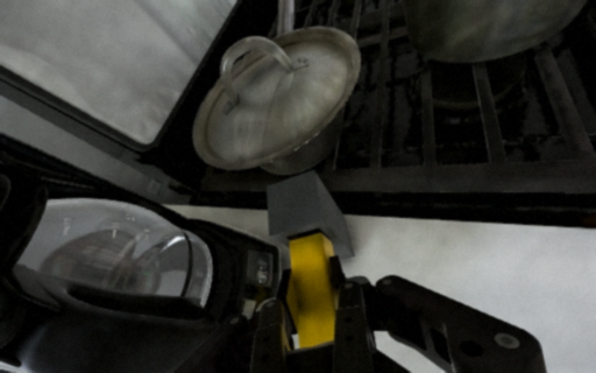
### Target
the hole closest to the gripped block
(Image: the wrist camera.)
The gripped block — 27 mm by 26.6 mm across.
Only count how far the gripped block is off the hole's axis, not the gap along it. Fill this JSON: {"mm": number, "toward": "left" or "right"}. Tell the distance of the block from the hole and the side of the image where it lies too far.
{"mm": 1.5, "toward": "right"}

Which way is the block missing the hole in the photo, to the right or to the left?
It's missing it to the right.

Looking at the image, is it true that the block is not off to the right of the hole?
No

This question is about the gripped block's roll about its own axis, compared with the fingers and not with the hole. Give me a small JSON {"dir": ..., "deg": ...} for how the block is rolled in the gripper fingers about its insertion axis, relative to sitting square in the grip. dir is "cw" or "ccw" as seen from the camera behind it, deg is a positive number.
{"dir": "ccw", "deg": 11.3}
